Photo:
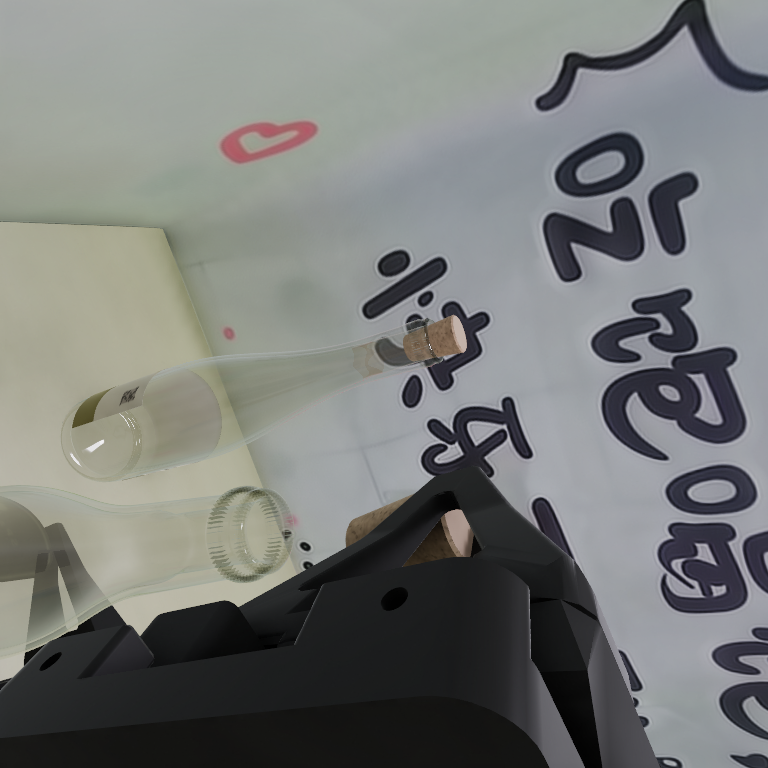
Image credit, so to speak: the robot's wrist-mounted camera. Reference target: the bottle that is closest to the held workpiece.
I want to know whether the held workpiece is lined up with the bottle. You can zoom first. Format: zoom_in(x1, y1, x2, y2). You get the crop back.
zoom_in(160, 340, 530, 710)
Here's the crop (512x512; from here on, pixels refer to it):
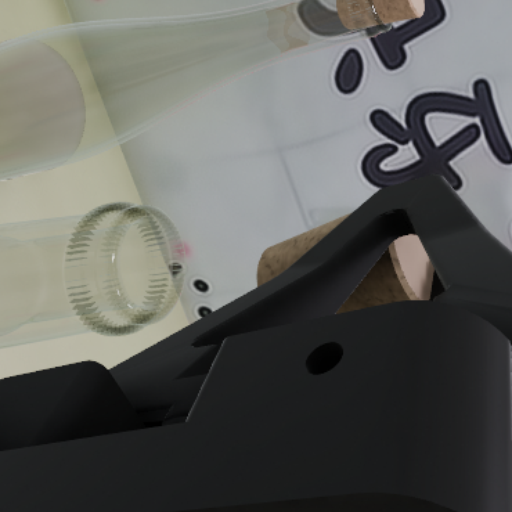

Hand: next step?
Tilt the held workpiece's tail end 7 deg toward the bottom of the picture, pivoting on its leading end. Move the held workpiece 8.9 mm toward the top of the picture. Then guide it straight in.

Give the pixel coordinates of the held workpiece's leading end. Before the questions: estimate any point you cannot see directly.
(276, 285)

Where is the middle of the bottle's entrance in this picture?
(153, 262)

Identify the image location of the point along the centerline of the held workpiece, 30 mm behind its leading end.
(400, 253)

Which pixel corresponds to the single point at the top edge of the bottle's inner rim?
(150, 215)

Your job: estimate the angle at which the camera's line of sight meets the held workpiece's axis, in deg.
58 deg

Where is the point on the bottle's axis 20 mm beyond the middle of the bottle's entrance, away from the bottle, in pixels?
(221, 252)

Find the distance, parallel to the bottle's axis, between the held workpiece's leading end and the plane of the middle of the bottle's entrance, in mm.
33.9 mm

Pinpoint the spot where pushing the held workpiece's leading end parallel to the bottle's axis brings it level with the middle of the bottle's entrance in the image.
(155, 300)
